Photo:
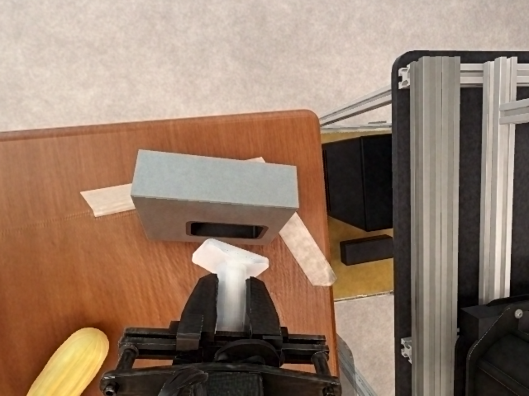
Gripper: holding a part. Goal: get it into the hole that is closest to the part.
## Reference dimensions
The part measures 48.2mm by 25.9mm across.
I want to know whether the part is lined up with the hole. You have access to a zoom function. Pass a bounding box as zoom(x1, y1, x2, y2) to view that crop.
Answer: zoom(160, 170, 320, 330)
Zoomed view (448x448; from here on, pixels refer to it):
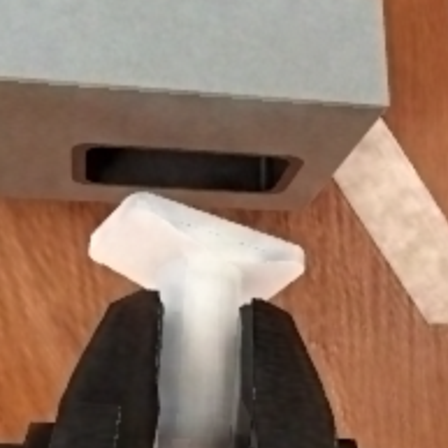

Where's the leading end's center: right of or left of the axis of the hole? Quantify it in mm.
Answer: right, 4 mm

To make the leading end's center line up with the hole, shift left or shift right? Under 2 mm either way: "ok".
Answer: left

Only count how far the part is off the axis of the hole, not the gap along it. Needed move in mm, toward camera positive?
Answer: -7 mm

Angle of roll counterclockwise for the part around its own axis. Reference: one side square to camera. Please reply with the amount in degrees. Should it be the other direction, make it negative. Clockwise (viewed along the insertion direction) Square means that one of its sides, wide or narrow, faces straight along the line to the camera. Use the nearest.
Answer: -29

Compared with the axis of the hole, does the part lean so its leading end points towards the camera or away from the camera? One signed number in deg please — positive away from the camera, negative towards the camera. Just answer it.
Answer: 18

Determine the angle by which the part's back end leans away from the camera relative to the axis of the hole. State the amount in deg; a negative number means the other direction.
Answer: -18

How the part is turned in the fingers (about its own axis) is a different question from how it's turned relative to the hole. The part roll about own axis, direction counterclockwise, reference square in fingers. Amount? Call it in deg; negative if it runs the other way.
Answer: -27

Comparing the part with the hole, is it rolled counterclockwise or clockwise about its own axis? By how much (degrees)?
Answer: clockwise, 23°

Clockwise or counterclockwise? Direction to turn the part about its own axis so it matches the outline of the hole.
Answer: counterclockwise

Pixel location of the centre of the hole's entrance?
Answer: [185, 171]

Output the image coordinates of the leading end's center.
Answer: [199, 244]

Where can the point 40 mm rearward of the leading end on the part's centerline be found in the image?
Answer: [191, 406]

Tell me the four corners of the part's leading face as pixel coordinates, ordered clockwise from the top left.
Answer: [135, 185], [311, 248], [253, 293], [85, 239]

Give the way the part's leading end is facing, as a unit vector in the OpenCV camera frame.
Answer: [-0.03, -0.73, 0.68]

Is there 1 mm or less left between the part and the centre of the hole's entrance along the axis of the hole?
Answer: no

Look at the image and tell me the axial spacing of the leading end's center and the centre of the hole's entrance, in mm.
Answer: 21 mm

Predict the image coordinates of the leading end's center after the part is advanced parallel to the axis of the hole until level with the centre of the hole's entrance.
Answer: [202, 162]

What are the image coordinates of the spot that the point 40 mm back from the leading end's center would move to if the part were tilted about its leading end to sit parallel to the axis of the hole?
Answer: [194, 420]
